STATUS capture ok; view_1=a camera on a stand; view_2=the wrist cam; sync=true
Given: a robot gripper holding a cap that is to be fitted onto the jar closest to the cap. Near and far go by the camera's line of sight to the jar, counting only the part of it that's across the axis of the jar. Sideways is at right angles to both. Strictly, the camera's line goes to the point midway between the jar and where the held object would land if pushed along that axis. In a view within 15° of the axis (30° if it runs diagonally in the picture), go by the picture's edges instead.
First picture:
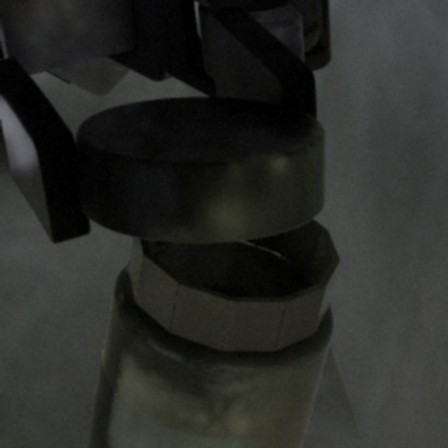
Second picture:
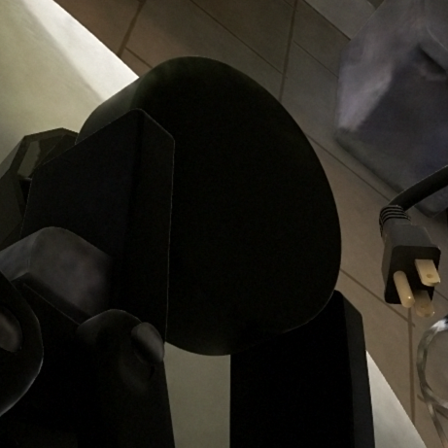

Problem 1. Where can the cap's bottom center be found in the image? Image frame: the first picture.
[204, 202]

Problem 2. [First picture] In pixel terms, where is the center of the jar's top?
[239, 241]

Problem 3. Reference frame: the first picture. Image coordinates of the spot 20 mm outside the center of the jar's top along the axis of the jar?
[258, 150]

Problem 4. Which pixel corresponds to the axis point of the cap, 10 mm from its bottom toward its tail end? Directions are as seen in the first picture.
[203, 150]

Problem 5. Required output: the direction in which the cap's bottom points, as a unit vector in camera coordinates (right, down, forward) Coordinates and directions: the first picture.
[-0.04, 0.93, 0.38]

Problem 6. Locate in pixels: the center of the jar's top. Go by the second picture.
[113, 221]

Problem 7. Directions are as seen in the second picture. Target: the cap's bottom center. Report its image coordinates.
[181, 222]

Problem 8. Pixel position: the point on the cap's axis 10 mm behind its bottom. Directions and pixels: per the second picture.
[225, 198]

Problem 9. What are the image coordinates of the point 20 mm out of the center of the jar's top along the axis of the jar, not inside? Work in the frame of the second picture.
[191, 140]

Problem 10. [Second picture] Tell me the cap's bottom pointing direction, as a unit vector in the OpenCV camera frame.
[-0.69, 0.36, 0.63]

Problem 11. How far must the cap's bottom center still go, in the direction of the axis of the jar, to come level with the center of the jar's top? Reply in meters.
0.0077 m

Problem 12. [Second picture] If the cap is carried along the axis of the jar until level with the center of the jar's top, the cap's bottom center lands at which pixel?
[151, 251]

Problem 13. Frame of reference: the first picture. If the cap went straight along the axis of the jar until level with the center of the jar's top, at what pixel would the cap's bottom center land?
[197, 237]

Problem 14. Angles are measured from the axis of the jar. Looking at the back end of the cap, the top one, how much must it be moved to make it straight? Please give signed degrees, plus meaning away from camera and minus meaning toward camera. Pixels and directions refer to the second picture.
+12°

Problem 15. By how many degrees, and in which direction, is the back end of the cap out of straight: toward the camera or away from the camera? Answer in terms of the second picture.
12°, toward the camera

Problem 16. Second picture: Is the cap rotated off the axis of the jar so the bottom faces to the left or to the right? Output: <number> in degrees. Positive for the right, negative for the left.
-11

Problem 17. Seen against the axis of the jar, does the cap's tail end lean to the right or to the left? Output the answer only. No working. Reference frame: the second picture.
Right

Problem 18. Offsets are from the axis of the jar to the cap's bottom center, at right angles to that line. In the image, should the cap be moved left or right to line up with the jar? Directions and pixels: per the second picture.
Left

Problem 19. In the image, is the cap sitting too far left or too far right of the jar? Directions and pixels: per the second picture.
Right

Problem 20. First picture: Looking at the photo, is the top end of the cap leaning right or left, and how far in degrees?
Left, 11°

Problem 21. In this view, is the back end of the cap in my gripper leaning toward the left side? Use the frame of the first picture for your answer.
Yes

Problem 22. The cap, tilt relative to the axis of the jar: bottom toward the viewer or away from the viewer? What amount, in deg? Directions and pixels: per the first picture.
Toward, 12°

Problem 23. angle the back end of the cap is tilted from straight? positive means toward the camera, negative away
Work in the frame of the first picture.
-12°
